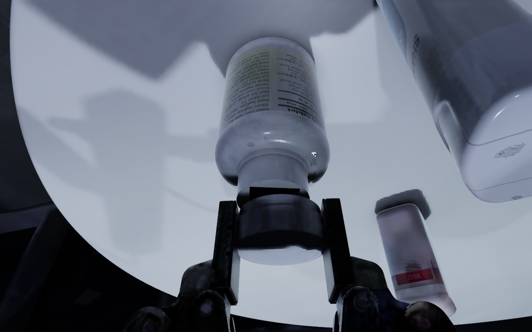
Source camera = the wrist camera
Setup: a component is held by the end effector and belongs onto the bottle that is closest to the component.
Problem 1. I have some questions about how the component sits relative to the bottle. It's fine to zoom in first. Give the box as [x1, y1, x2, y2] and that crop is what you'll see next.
[210, 110, 370, 270]
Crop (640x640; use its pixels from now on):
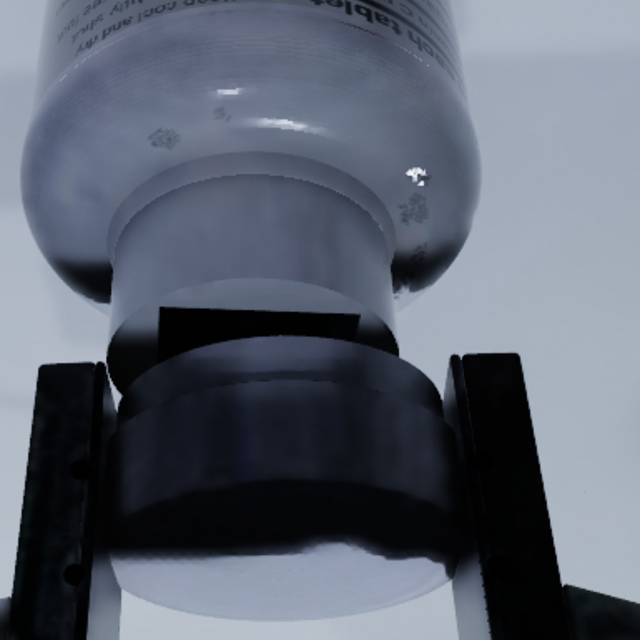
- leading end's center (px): (279, 419)
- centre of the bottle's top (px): (252, 366)
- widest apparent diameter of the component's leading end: 326 px
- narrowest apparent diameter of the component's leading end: 150 px
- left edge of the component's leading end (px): (117, 423)
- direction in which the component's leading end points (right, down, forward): [-0.01, -0.81, 0.59]
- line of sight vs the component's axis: 63°
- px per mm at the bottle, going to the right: 9.1
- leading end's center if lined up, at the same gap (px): (253, 387)
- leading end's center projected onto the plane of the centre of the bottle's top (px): (278, 398)
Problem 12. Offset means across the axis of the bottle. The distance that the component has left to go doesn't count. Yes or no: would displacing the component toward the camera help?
Yes
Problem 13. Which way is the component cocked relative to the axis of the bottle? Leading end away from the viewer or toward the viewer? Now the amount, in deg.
toward, 3°
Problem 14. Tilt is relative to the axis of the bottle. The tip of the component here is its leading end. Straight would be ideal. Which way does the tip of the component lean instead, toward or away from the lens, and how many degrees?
Toward the lens, 3°
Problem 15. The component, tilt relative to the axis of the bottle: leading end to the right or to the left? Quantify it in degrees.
0°
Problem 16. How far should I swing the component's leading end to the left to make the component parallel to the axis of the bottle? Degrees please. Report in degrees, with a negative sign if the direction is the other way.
0
